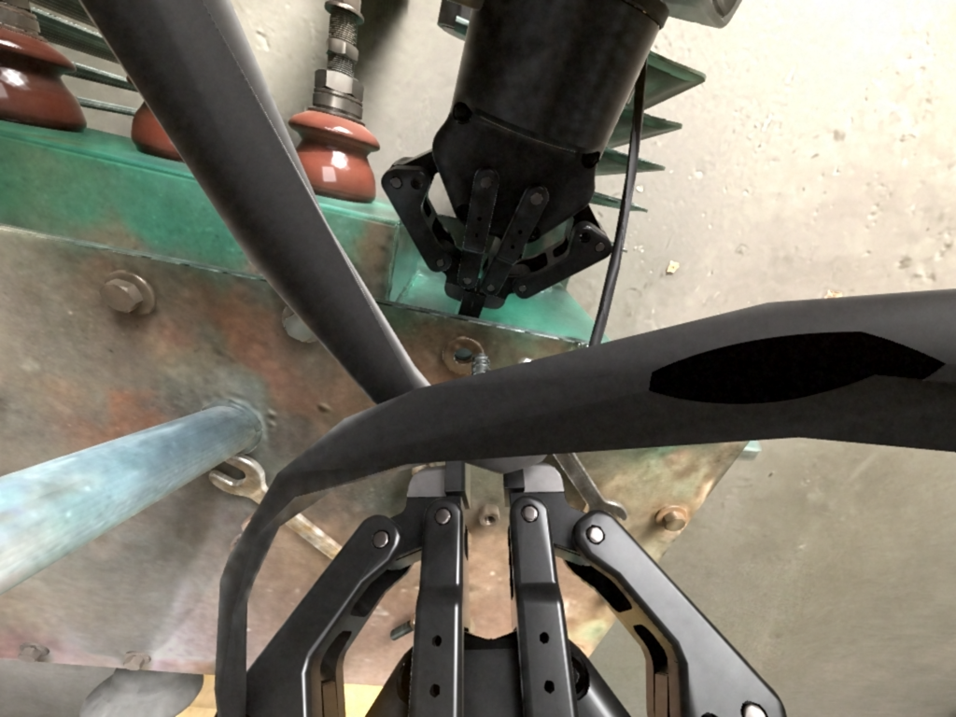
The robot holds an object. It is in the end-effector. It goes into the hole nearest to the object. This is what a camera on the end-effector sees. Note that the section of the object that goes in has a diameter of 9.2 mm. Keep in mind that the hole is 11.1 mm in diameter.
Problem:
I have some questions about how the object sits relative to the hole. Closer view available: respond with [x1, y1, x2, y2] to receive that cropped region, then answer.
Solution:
[410, 280, 530, 400]
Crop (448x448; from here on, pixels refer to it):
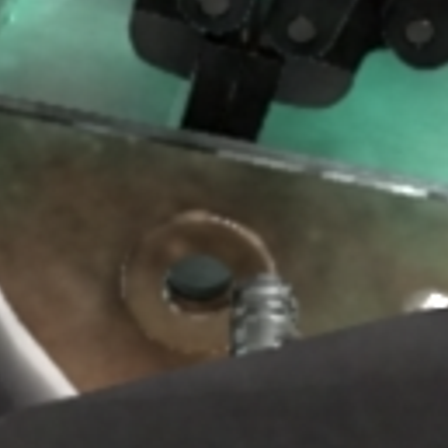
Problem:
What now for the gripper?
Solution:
Tilt the object's back end 3 degrees toward the camera, pivoting on its leading end. Shift the object 9.1 mm left and 12.3 mm away from the camera. Then slide it straight in.
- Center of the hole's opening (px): (199, 287)
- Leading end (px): (262, 300)
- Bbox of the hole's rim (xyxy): [162, 255, 234, 319]
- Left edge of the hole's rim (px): (162, 287)
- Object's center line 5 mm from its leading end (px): (263, 320)
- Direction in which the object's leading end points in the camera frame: [-0.02, -0.52, 0.86]
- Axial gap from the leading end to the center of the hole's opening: 26.8 mm
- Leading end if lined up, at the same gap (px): (196, 380)
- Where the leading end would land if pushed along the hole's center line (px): (257, 213)
